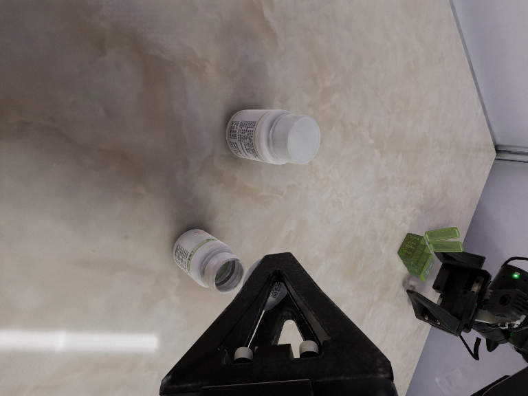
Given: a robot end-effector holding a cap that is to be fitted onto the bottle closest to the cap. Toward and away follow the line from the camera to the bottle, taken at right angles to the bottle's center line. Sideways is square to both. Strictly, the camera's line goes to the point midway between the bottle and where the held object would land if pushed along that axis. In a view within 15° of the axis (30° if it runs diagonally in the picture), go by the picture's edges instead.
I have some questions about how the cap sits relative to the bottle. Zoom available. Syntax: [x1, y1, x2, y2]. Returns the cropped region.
[200, 210, 300, 310]
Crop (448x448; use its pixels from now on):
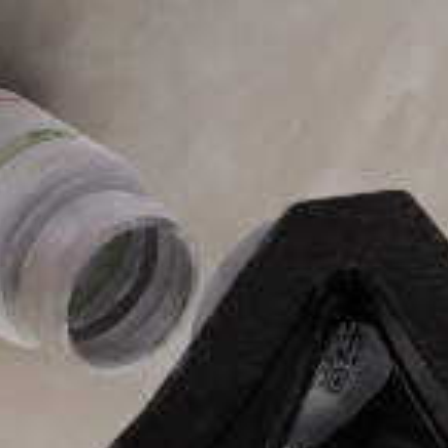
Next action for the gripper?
Tilt the cap's tail end 3.8° toward the camera, pivoting on its leading end. Shift the cap 9 mm down in the image and 3 mm toward the camera. Then push it straight on.
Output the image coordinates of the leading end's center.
(271, 309)
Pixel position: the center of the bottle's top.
(132, 297)
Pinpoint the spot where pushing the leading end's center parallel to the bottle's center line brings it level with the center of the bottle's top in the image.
(183, 251)
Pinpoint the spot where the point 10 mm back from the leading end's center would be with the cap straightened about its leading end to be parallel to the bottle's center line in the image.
(325, 344)
